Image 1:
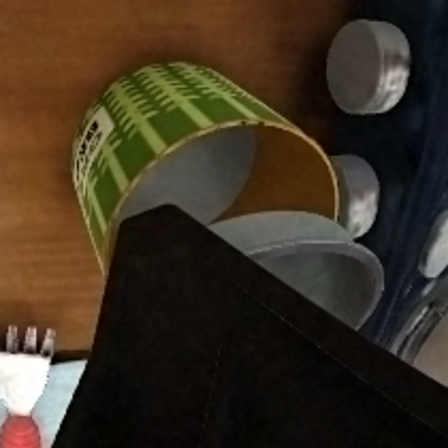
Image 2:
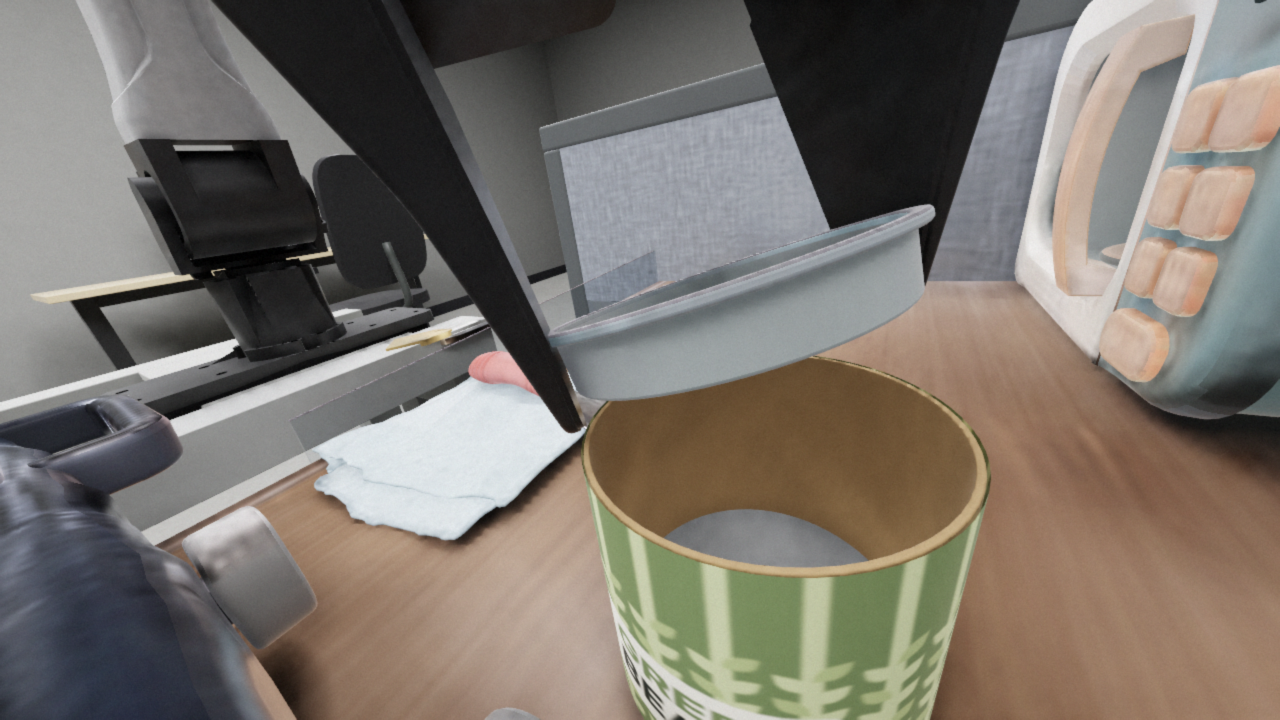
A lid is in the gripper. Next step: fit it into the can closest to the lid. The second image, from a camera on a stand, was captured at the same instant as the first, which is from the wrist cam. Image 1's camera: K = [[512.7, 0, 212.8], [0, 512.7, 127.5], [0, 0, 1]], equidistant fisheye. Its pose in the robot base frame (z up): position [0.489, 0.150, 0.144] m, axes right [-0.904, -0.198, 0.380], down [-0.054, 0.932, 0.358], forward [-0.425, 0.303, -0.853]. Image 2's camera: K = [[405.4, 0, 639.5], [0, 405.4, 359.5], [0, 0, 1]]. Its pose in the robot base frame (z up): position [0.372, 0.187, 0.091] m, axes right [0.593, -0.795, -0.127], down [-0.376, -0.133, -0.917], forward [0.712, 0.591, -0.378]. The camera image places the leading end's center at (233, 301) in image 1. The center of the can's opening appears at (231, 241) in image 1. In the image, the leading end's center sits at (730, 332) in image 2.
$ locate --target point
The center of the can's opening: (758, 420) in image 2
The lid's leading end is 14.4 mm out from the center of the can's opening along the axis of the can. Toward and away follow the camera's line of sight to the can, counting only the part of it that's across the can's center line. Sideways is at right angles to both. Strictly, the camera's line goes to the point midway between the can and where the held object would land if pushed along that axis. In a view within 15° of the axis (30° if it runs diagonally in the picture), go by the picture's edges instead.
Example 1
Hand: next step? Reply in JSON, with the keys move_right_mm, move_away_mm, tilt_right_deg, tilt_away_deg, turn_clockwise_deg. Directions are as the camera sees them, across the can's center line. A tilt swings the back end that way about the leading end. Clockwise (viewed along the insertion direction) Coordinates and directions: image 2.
{"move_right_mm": 4.3, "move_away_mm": -6.7, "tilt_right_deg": 14, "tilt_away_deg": -8, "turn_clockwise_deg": 0}
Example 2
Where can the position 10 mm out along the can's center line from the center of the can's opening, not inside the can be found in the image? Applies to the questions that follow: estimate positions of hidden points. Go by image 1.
(249, 264)
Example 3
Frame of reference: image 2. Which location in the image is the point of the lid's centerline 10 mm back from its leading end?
(714, 279)
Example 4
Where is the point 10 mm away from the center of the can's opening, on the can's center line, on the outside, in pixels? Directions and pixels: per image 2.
(757, 369)
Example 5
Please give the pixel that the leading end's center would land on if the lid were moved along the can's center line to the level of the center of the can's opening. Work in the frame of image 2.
(733, 402)
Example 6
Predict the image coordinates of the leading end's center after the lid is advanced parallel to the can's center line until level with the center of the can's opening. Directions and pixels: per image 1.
(209, 265)
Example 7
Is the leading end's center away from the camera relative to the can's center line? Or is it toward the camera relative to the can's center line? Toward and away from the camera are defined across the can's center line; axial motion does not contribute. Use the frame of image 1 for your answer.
away
